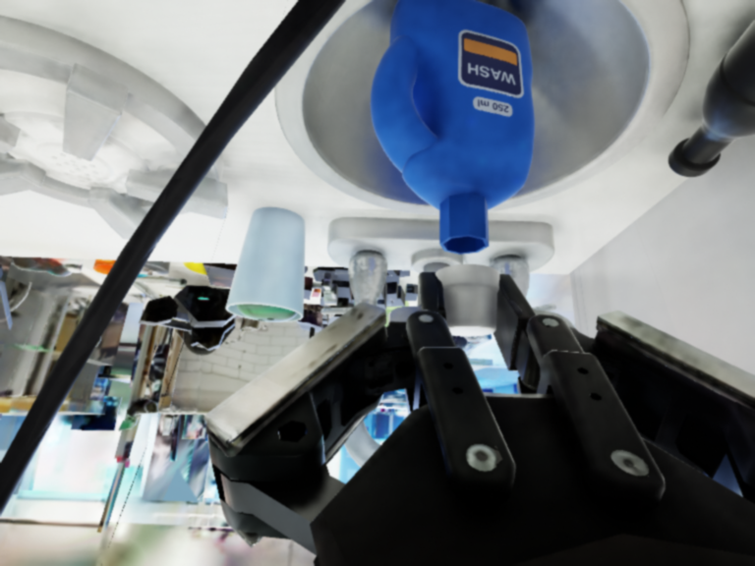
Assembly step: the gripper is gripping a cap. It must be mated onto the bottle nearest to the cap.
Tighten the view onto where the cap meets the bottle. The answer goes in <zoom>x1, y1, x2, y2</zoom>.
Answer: <zoom>400, 170, 560, 330</zoom>
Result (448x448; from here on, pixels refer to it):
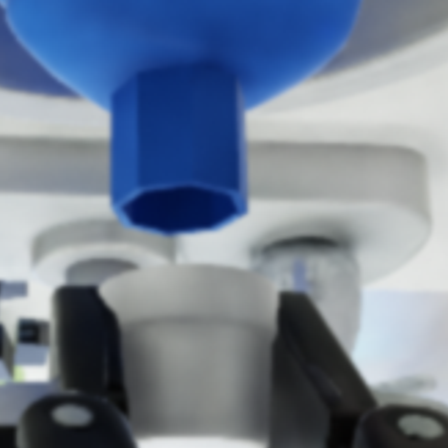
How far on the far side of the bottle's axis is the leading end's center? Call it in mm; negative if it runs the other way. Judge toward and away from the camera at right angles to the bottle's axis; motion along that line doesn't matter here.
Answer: -1.6
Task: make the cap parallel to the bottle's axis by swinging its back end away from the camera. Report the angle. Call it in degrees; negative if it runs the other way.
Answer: -1
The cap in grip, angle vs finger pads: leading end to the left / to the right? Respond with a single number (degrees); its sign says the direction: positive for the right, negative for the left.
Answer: +1
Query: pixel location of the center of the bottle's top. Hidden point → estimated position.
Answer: (179, 210)
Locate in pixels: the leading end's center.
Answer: (185, 293)
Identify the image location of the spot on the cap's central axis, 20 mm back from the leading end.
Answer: (187, 430)
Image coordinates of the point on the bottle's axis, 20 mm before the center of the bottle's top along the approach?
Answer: (182, 339)
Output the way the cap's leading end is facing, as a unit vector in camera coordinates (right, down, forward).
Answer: [0.05, -0.95, 0.31]
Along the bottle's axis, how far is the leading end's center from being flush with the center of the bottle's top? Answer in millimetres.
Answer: 13.6 mm
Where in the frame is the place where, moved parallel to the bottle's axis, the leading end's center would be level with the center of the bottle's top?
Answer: (183, 206)
